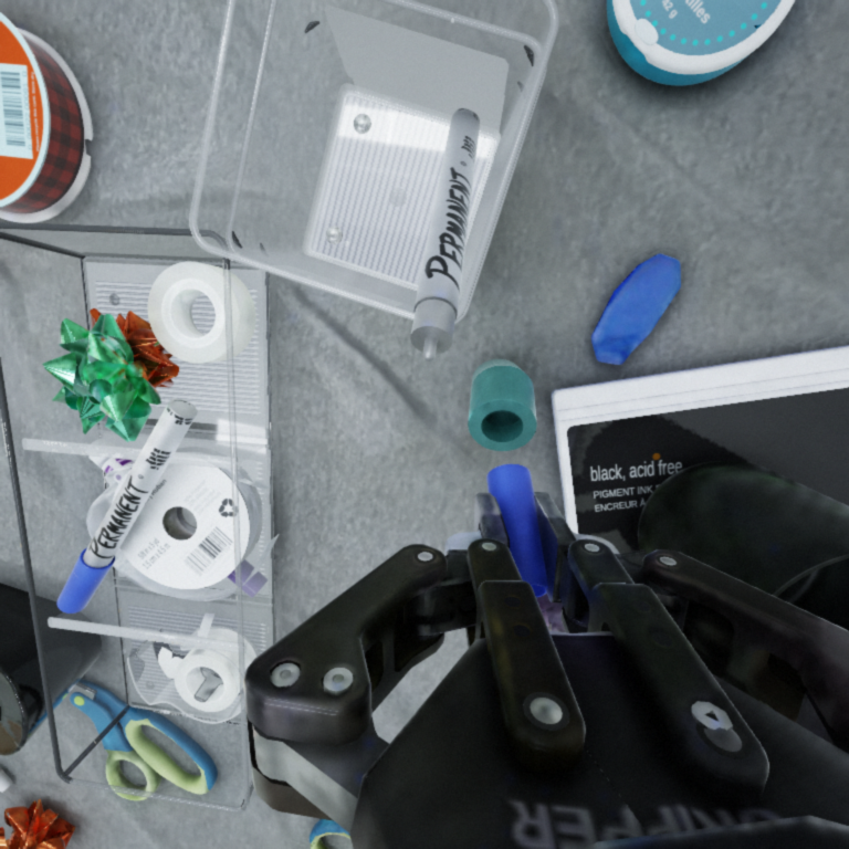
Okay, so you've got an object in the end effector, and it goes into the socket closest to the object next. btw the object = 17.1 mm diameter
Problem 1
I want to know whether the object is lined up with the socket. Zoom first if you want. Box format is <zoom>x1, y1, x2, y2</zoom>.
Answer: <zoom>310, 310, 620, 620</zoom>
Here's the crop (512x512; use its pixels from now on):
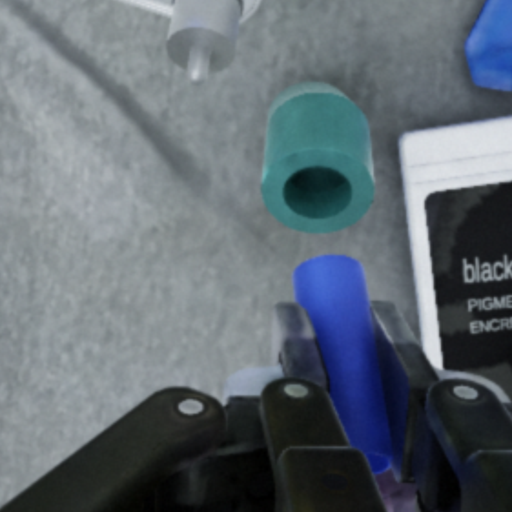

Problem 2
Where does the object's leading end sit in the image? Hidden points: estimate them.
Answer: x=327, y=274

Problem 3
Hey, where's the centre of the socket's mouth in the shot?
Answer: x=317, y=193

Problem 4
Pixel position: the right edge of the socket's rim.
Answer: x=352, y=193

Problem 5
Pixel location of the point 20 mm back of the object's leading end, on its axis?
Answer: x=339, y=350

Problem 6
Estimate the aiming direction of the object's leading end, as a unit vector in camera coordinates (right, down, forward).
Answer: [-0.01, -0.77, 0.63]

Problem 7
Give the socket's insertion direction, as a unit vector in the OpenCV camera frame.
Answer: [0.13, -0.64, 0.76]

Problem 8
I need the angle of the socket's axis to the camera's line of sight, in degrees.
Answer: 40

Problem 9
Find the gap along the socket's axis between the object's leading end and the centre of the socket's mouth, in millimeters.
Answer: 28.1

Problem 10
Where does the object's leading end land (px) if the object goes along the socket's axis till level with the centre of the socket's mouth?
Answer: x=326, y=197

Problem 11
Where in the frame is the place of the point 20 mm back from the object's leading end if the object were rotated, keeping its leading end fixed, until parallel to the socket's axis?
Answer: x=328, y=340

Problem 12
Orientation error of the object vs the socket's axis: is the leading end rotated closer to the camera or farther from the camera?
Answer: Closer

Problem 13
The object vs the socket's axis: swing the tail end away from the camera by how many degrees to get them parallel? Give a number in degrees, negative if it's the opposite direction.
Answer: -11

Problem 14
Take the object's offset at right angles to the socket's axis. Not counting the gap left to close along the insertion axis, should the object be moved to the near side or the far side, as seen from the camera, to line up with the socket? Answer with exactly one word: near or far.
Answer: near

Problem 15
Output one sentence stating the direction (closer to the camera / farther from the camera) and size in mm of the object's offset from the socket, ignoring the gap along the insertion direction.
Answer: The object is 1.5 mm farther from the camera.

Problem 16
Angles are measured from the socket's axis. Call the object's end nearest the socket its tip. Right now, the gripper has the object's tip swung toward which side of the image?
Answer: Left

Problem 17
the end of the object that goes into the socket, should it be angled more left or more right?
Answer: right

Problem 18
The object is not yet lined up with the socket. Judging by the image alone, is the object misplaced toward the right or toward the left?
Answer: Toward the right

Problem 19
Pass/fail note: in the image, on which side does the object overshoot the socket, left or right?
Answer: Right
